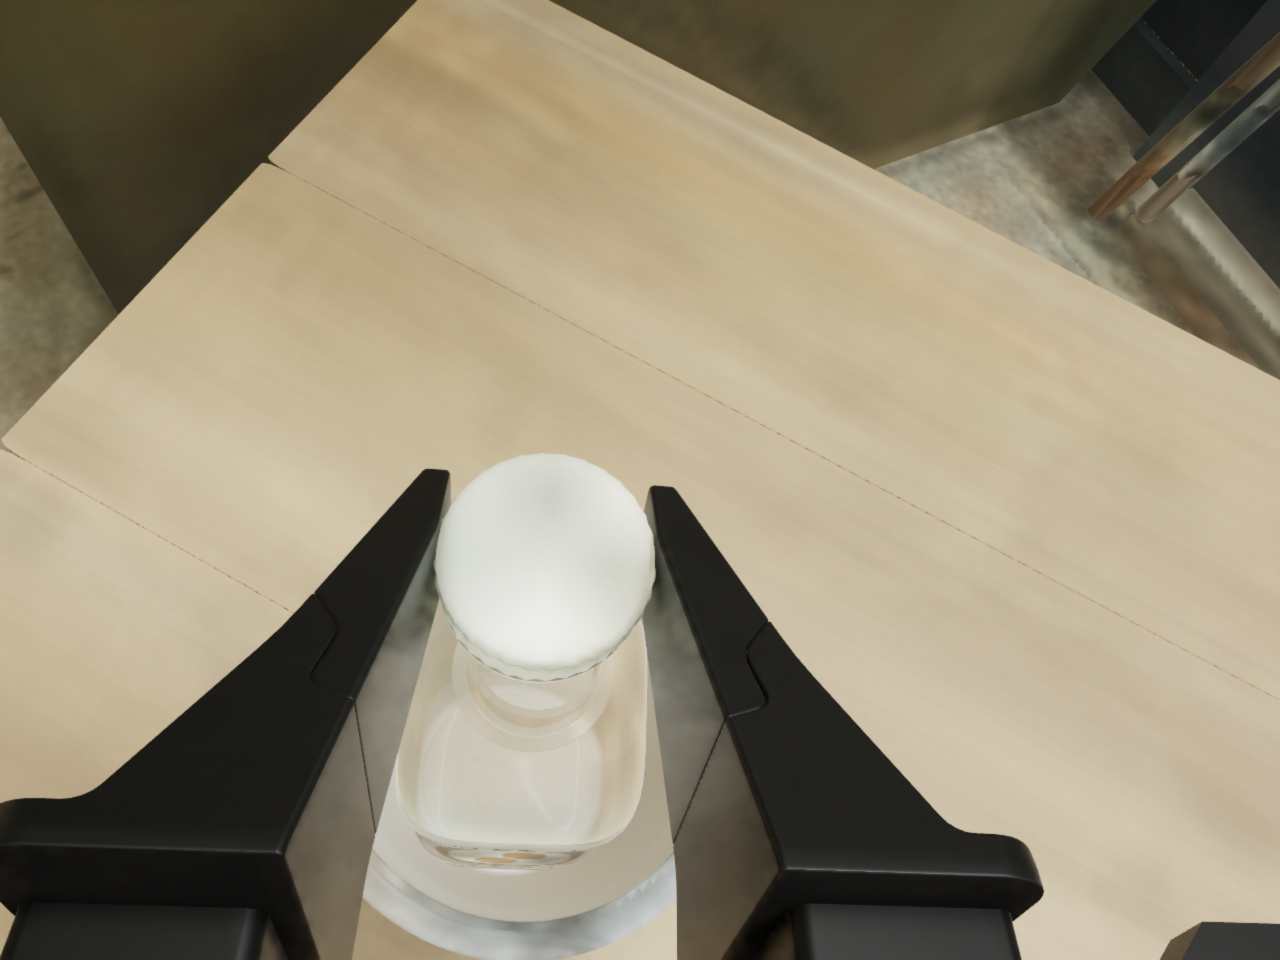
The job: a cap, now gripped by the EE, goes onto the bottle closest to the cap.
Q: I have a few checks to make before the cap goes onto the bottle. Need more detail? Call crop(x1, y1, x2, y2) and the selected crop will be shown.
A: crop(360, 450, 740, 830)
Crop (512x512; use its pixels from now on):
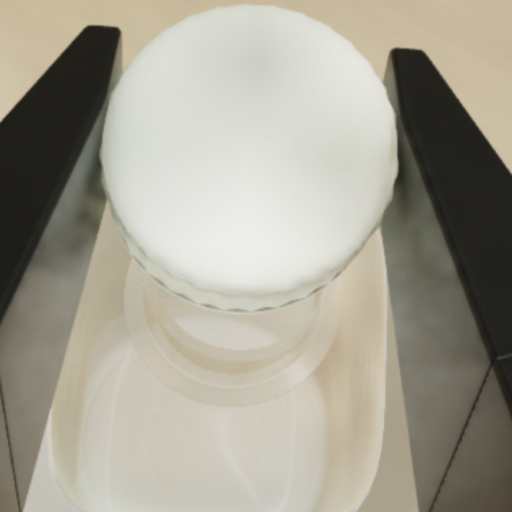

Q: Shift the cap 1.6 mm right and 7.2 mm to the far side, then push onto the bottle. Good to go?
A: No. That move goes the wrong way. Tilt the cap's upper end 7° to the far side, pivoting on its bottom. Shift the cap 1.6 mm right and 7.2 mm to the near side. Then guide it straight on.
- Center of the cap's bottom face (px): [245, 177]
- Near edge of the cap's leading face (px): [217, 312]
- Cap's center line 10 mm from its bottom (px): [248, 160]
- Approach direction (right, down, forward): [-0.15, 0.39, 0.91]
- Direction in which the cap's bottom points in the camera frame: [-0.13, 0.28, 0.95]
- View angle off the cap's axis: 11°
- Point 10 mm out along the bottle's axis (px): [245, 241]

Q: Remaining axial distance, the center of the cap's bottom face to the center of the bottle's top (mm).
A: Hard to tell when looking along the axis: roughly 0 to 14 mm. A look from the side would help.
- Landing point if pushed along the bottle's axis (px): [239, 204]
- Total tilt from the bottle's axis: 7°
